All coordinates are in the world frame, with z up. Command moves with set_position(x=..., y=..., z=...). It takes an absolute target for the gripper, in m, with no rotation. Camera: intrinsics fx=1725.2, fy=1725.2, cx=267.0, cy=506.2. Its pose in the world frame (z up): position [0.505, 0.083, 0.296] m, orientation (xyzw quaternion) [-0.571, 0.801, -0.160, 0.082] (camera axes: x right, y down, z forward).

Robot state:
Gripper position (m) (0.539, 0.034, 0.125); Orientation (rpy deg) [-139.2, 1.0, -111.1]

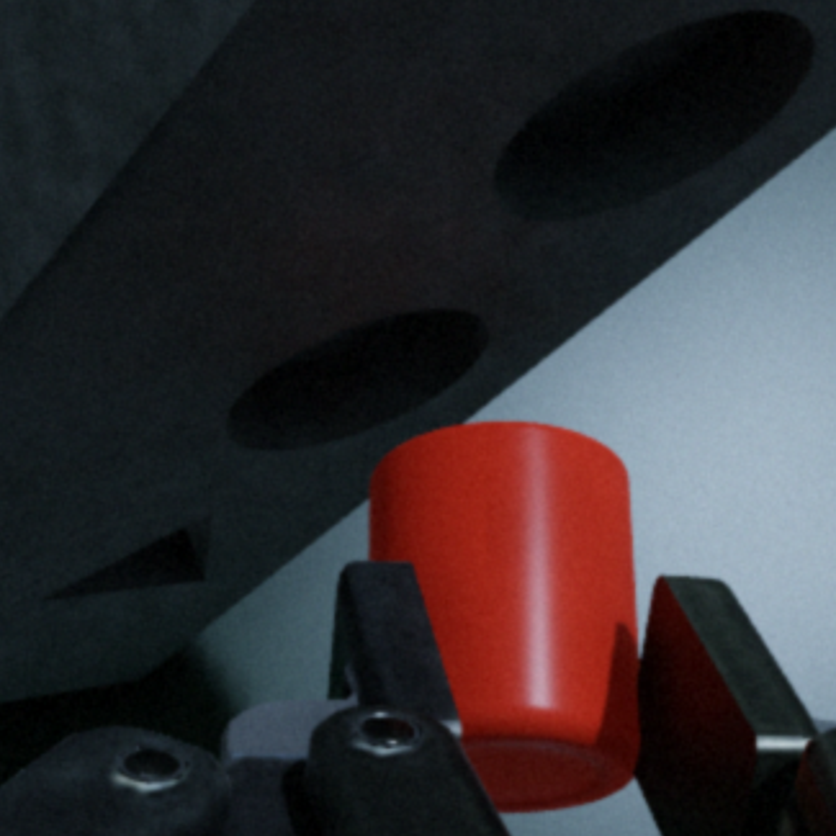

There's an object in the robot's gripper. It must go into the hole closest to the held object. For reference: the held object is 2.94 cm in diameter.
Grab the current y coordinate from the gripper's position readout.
0.034
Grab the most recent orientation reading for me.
[-139.2, 1.0, -111.1]
